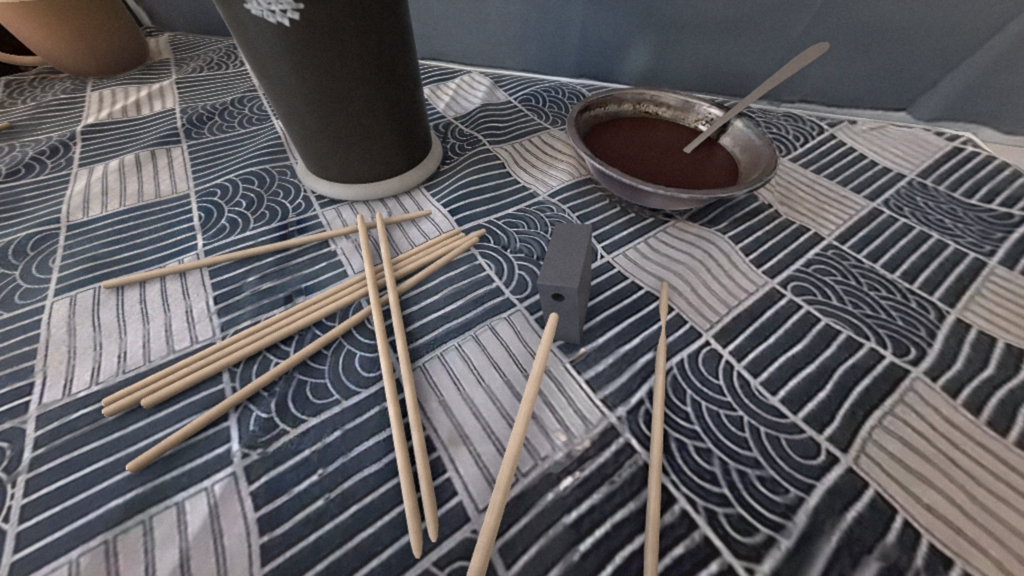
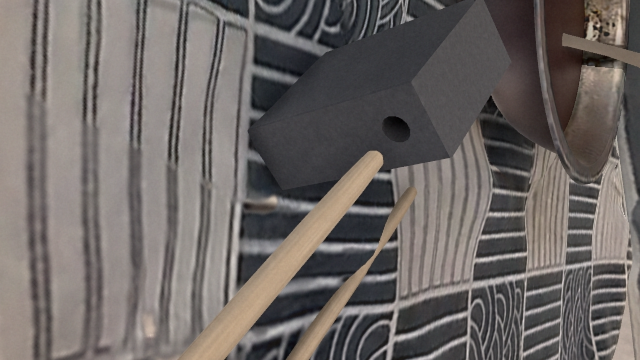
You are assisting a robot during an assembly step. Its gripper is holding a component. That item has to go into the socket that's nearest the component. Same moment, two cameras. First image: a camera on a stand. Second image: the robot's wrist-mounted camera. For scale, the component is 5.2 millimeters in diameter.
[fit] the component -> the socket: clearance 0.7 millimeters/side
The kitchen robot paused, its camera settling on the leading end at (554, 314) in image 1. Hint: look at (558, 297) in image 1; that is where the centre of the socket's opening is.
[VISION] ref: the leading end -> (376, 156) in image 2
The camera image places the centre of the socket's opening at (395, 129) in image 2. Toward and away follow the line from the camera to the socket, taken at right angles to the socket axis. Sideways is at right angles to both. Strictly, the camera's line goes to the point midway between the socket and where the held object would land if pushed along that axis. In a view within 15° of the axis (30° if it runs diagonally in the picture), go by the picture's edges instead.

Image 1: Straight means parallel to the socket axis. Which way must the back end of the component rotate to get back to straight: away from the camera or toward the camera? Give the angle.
Toward the camera, 2°
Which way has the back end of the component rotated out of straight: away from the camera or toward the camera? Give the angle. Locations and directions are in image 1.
Away from the camera, 2°
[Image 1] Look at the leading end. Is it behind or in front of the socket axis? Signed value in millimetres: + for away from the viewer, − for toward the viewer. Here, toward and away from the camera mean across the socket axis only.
0.2
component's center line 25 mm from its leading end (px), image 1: (539, 365)
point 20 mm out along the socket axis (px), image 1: (548, 334)
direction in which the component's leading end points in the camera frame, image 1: [0.32, -0.78, 0.53]
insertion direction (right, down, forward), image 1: [0.29, -0.77, 0.56]
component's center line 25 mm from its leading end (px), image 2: (310, 232)
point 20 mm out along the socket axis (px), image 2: (352, 186)
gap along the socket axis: 9.2 mm
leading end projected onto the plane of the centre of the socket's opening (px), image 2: (395, 131)
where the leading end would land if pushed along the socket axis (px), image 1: (559, 298)
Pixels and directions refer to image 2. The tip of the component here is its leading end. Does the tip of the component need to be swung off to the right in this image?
No.
